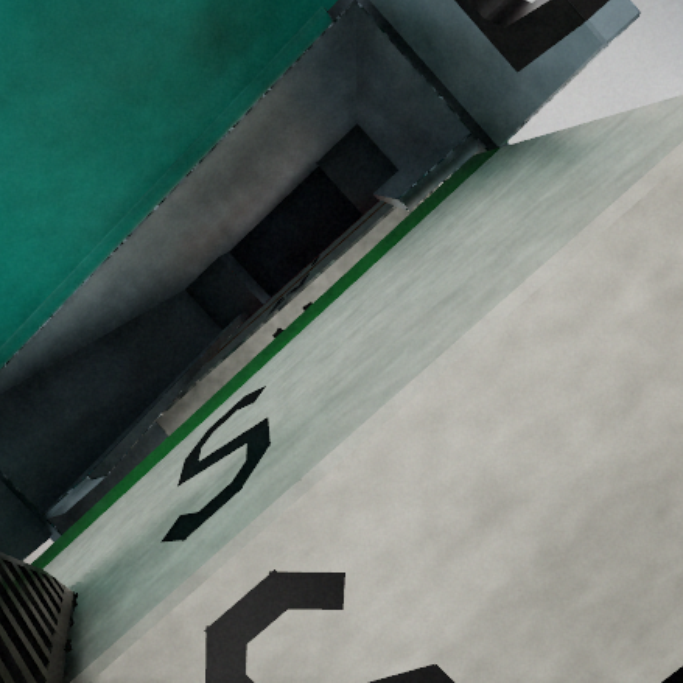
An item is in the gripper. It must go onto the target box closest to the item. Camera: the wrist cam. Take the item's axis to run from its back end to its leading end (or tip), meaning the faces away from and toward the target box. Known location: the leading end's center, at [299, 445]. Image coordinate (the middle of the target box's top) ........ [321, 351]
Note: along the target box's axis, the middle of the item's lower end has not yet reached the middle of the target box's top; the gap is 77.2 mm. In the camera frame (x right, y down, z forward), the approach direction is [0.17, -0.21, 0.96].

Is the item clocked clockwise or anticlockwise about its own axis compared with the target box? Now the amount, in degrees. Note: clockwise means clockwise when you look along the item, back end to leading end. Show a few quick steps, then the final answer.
Across its leading end, its midline runs from [83, 637] to [540, 230]
Matched to the target box, that would run from [82, 637] to [541, 231]
So it's rolled about 0°
Answer: 0 deg

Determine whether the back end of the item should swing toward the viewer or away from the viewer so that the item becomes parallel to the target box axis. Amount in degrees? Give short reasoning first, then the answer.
Leading end at [299, 445]
50 mm back along its center line: [330, 599]
If it were straight, that would be at [260, 611]
The difference has a component of 26.3 px toward the viewer
At about 6.24 px/mm, that's 26.3 / 6.24 = 4.2 mm
Its back end leans asin(4.2 / 50) = 5° that way, so its leading end points away from the viewer
Answer: away, 5 deg

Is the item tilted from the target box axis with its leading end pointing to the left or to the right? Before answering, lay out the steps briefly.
Leading end at [299, 445]
50 mm back along its center line: [330, 599]
If it were straight, that would be at [260, 611]
The difference has a component of 65.2 px to the right
At about 7.5 px/mm, that's 65.2 / 7.5 = 8.7 mm
Its back end leans asin(8.7 / 50) = 10° that way, so its leading end points to the left
Answer: left

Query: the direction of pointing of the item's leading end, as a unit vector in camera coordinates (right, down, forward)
[-0.02, -0.17, 0.99]

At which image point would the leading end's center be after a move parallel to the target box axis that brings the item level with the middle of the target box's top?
[321, 349]
